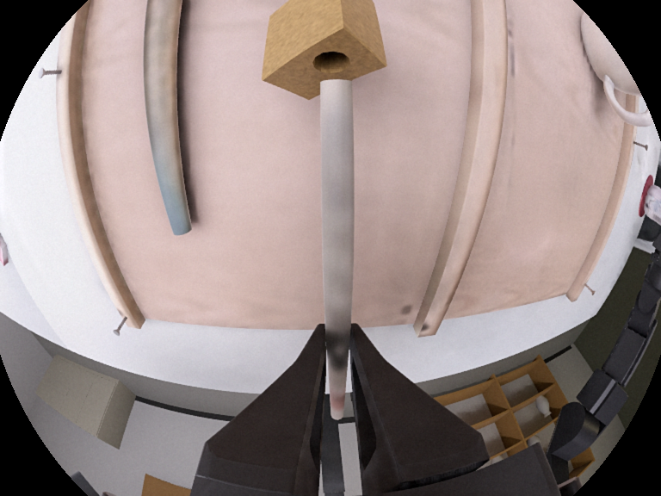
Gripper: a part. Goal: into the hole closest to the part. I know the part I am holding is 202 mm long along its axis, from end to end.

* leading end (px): (336, 81)
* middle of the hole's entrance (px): (331, 62)
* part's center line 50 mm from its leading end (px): (338, 250)
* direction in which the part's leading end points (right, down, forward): [-0.02, -0.85, -0.53]
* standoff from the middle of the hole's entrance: 6.7 mm
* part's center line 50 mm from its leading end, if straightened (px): (344, 284)
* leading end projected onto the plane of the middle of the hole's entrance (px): (335, 62)
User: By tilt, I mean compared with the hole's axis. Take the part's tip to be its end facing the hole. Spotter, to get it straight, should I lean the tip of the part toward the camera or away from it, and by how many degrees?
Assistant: Away from the camera, 27°
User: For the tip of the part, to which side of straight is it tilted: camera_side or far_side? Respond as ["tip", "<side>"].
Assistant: ["tip", "camera_side"]
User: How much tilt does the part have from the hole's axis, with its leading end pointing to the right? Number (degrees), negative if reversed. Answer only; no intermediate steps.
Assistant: +2
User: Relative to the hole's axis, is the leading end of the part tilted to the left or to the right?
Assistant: right
